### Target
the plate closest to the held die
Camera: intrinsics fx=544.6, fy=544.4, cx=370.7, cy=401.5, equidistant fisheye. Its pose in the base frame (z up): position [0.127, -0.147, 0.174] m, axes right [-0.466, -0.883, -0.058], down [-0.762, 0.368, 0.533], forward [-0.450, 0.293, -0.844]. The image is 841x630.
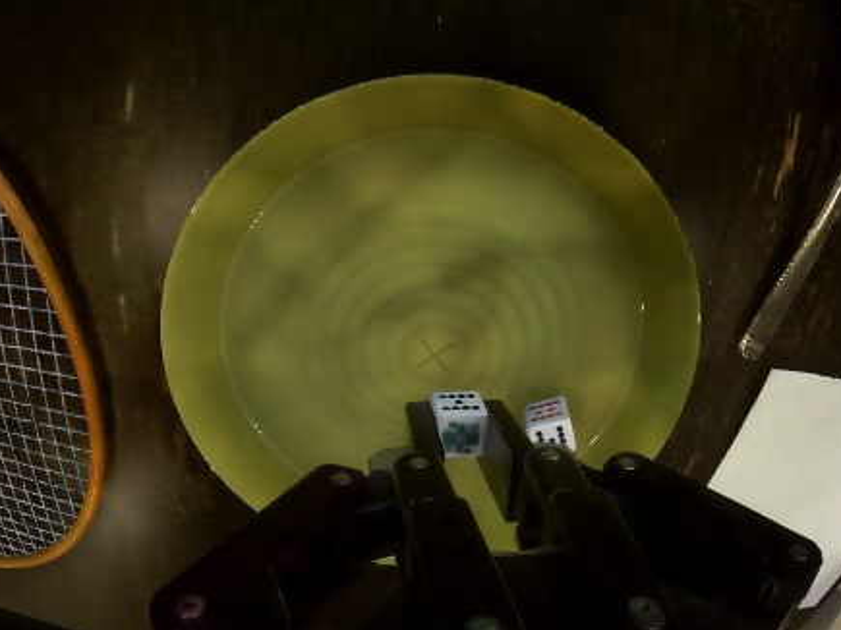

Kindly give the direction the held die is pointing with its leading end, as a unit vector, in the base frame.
[0.01, 0.10, -1.00]
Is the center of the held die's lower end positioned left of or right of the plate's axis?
Right
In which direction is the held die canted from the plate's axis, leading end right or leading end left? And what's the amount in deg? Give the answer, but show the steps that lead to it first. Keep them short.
Leading end at [452, 412]
10 mm back along its center line: [457, 428]
If it were straight, that would be at [454, 430]
The difference has a component of 3.0 px right
At about 3.28 px/mm, that's 3.0 / 3.28 = 0.9 mm
Its rear end leans asin(0.9 / 10) = 5° that way, so its leading end points left
=> Left, 5°
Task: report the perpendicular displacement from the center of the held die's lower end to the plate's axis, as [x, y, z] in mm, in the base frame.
[10.1, 0.7, 0.0]
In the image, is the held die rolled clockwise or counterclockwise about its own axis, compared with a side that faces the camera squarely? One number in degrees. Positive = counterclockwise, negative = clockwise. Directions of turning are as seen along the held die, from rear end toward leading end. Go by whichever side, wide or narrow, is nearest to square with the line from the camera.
-20
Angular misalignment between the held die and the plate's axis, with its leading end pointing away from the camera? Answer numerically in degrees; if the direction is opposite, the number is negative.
1
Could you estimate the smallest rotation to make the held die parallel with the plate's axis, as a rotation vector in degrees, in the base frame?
[-5, 0, 0]
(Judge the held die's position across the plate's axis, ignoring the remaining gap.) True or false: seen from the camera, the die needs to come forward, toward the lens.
True
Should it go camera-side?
Yes.
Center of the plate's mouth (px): [435, 373]
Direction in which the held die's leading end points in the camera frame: [-0.03, -0.50, 0.86]
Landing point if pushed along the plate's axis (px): [450, 396]
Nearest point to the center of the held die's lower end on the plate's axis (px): [437, 388]
